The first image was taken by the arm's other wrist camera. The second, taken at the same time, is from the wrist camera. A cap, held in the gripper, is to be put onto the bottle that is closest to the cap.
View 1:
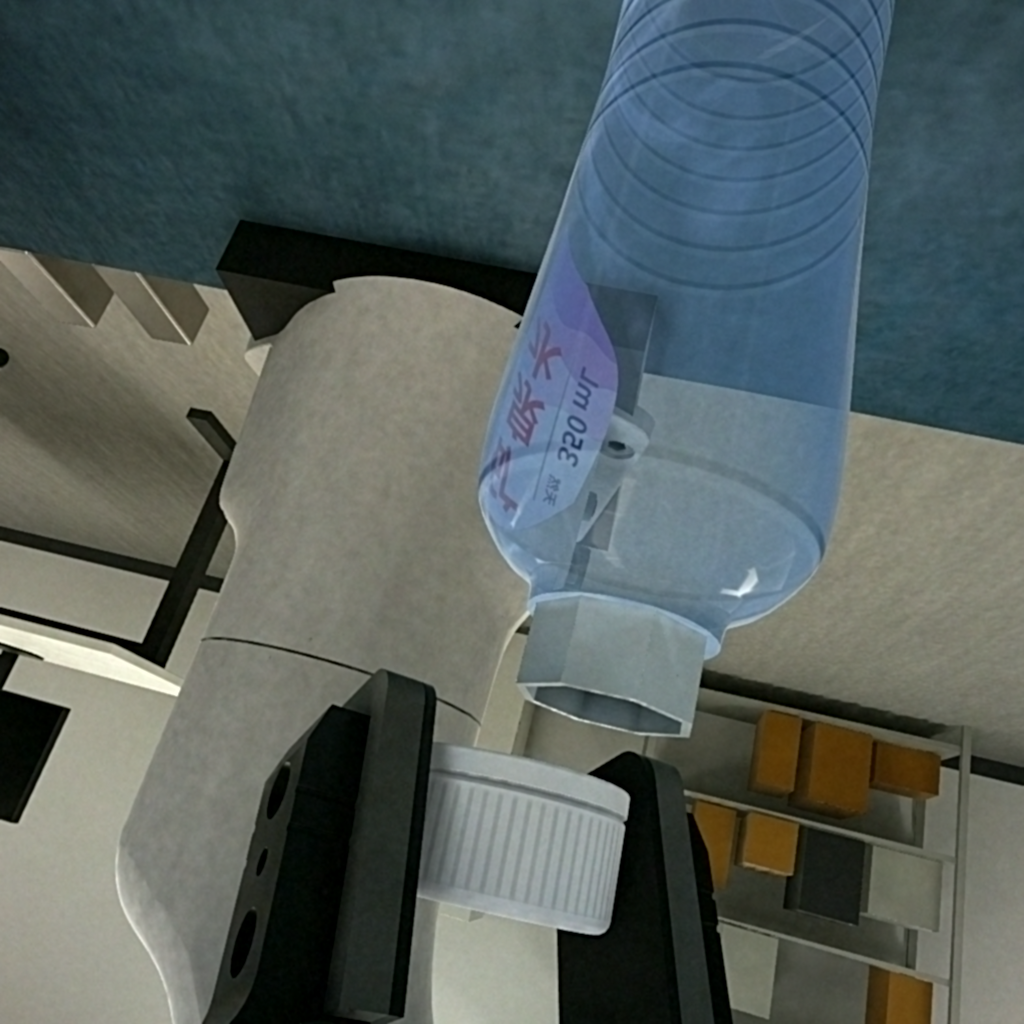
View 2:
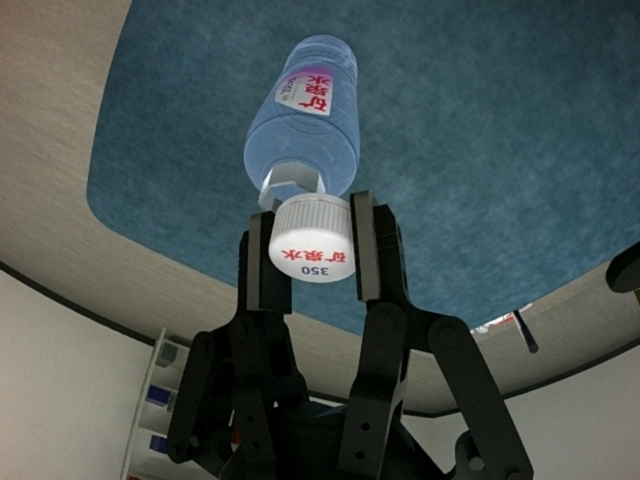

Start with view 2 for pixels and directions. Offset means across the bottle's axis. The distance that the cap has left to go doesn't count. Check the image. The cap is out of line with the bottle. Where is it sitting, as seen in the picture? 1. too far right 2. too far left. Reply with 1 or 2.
1
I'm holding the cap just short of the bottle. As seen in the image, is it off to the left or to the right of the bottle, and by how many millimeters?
To the right, 12.3 mm
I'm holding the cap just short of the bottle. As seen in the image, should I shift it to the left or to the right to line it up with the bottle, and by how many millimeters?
To the left, 12.3 mm
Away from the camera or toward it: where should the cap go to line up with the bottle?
Away from it
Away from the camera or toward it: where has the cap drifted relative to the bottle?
Toward it
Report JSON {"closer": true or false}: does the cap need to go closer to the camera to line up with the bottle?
{"closer": false}
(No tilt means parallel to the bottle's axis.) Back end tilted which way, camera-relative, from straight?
Away from the camera.
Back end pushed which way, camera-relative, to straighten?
Toward the camera.
